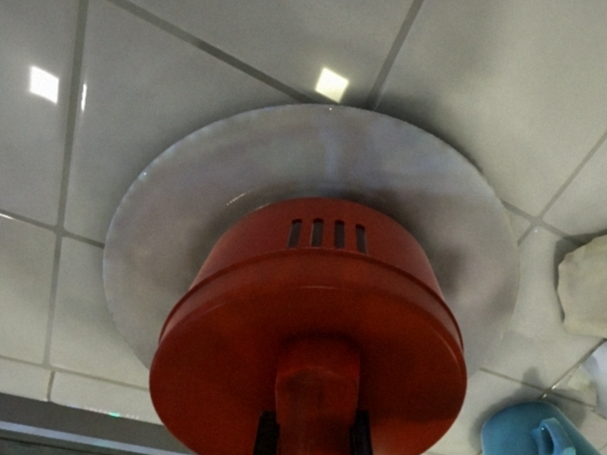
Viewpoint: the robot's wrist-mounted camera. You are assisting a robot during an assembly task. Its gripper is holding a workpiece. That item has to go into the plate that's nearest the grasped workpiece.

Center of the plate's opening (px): [320, 316]
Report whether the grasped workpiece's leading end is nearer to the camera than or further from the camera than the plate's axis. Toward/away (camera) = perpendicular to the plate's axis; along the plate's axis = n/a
Nearer
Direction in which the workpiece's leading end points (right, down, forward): [-0.07, -0.56, 0.83]
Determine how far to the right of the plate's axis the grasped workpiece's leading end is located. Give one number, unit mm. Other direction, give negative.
1.6
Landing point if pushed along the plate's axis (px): [323, 302]
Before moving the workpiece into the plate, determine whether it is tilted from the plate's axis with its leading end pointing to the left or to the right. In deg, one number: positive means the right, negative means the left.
1
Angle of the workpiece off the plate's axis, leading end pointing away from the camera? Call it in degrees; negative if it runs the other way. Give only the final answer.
-1
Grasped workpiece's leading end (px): [323, 305]
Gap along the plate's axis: 2.4 mm
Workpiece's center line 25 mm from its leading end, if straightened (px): [322, 338]
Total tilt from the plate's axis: 1°
